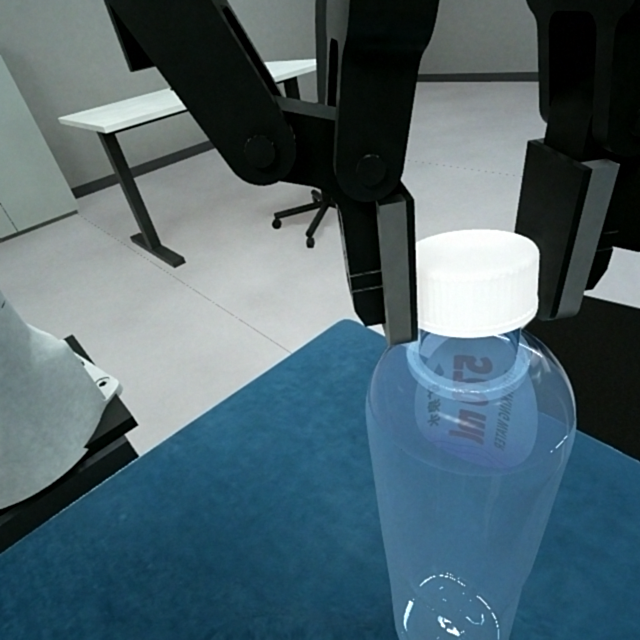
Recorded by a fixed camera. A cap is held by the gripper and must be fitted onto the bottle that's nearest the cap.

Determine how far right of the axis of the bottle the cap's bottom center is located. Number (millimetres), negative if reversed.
0
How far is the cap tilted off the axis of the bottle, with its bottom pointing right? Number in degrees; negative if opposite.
4
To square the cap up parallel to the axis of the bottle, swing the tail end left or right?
Right
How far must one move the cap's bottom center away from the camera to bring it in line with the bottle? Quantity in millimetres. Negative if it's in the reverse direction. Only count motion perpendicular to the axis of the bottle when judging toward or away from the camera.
-2
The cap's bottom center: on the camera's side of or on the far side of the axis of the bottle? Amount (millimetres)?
2 mm to the far side
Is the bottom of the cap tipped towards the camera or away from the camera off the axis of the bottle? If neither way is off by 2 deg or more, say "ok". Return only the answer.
Towards
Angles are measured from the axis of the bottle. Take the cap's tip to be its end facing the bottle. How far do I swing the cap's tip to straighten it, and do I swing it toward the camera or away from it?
8°, away from the camera
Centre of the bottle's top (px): (466, 347)
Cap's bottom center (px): (467, 304)
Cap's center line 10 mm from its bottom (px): (466, 268)
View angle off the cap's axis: 62 deg
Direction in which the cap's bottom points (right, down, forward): [0.17, 0.87, 0.46]
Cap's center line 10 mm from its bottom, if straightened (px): (469, 271)
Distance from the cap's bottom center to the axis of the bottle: 2 mm
